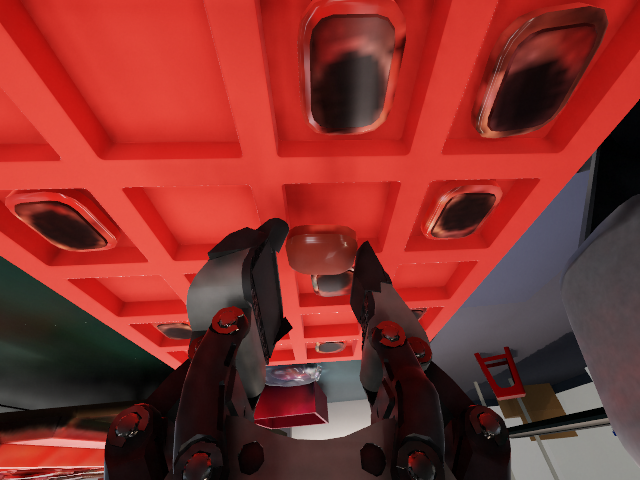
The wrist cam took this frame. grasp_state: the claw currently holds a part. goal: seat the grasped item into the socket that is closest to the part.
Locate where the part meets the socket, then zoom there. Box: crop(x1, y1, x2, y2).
crop(190, 60, 480, 350)
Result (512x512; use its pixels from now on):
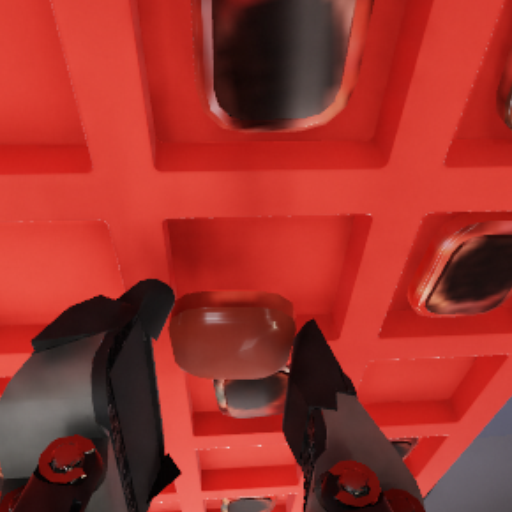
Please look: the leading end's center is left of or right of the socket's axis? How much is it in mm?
left, 10.3 mm
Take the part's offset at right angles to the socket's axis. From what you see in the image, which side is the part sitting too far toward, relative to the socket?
The left
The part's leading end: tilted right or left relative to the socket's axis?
right
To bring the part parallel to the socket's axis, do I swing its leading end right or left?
left
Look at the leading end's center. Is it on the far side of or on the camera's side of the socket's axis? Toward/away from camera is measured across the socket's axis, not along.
far side
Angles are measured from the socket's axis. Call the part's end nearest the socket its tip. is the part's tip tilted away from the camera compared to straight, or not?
no
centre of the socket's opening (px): x=264, y=289
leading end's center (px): x=231, y=324
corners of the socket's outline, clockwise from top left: x=161, y=219, x=378, y=210, x=339, y=340, x=178, y=349
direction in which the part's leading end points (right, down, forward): [0.00, -0.86, 0.51]
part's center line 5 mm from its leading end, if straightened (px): x=233, y=338
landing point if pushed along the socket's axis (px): x=229, y=303
